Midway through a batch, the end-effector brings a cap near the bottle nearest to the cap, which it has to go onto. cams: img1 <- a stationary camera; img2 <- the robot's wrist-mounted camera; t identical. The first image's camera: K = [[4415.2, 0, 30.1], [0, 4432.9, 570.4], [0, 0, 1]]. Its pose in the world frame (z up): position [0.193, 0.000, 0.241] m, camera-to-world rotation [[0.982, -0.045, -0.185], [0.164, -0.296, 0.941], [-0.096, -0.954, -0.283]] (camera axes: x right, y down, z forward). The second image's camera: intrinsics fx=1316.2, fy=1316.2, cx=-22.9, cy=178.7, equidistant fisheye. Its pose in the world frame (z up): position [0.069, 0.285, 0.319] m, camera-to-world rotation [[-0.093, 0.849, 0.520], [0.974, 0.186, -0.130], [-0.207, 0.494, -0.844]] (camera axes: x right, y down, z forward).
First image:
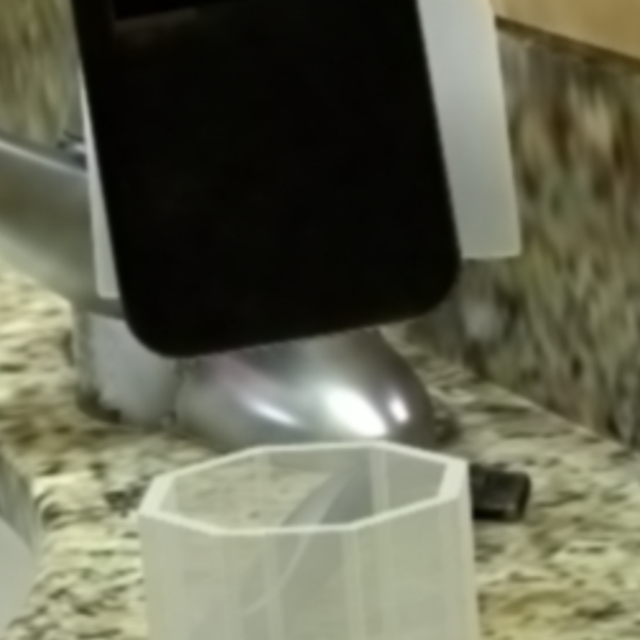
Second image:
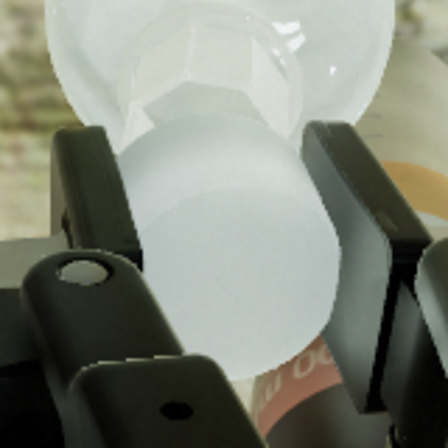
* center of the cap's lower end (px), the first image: (309, 276)
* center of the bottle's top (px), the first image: (304, 486)
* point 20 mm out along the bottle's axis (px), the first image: (280, 202)
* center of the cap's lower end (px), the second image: (202, 212)
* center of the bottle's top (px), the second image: (203, 148)
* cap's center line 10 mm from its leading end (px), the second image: (217, 253)
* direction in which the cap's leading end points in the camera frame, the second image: [-0.03, -0.48, 0.88]
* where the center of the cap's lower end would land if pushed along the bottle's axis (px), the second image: (209, 158)
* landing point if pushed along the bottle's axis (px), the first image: (326, 480)
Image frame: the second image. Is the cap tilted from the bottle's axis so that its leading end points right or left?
left
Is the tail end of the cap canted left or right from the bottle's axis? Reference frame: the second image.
right
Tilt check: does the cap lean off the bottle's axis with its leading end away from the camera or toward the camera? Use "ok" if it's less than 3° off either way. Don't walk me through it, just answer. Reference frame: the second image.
ok
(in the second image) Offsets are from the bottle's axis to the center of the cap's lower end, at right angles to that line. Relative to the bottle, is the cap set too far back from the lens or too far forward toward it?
Too far back from the lens, 1.5 mm.
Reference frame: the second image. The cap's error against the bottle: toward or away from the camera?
Away
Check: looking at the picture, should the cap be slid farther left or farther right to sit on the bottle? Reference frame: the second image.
Farther left
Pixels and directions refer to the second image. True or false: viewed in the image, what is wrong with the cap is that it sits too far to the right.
True
